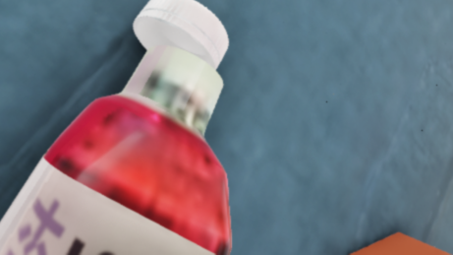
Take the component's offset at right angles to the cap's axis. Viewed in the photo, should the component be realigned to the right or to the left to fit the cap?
Left
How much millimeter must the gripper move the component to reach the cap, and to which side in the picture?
9 mm to the left
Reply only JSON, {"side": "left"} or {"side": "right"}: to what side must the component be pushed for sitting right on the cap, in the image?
{"side": "left"}
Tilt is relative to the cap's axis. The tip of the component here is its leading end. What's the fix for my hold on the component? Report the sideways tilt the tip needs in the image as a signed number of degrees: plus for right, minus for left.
5.1°
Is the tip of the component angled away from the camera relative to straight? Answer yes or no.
yes
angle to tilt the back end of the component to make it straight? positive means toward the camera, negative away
-2.3°
